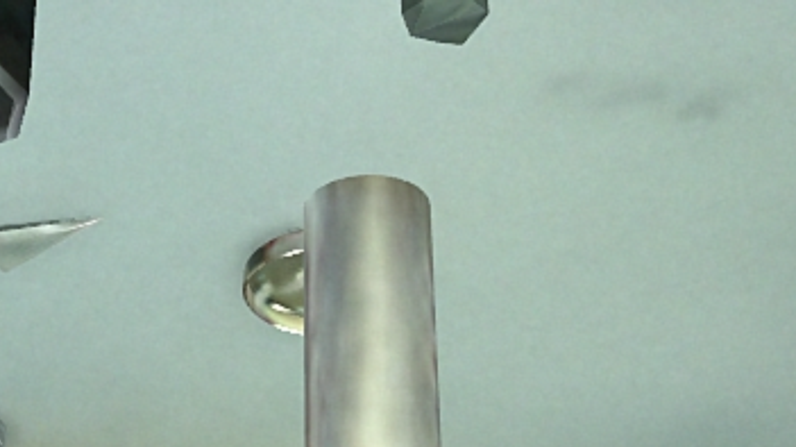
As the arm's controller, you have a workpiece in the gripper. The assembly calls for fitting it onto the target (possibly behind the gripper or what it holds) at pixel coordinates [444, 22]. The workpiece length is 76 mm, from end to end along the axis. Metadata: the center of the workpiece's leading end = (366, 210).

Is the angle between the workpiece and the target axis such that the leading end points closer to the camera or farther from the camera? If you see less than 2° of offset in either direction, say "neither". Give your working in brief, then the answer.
Leading end at (366, 210)
20 mm back along its center line: (371, 398)
If it were straight, that would be at (365, 397)
The difference has a component of 1.6 px farther from the camera
At about 4.6 px/mm, that's 1.6 / 4.6 = 0.3 mm
Its rear end leans asin(0.3 / 20) = 1° that way, so its leading end points closer to the camera
So: neither

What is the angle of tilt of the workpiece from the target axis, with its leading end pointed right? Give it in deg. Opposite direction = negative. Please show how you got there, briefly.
Leading end at (366, 210)
20 mm back along its center line: (371, 398)
If it were straight, that would be at (365, 397)
The difference has a component of 5.5 px right
At about 10.88 px/mm, that's 5.5 / 10.88 = 0.5 mm
Its rear end leans asin(0.5 / 20) = 1° that way, so its leading end points left
So: -1

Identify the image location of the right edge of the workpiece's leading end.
(430, 207)

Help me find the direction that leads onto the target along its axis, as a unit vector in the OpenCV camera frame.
[0.03, -0.93, 0.36]

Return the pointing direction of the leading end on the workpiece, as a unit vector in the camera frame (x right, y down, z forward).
[0.00, -0.94, 0.34]

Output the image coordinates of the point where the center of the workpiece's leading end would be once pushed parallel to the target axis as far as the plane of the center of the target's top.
(367, 25)
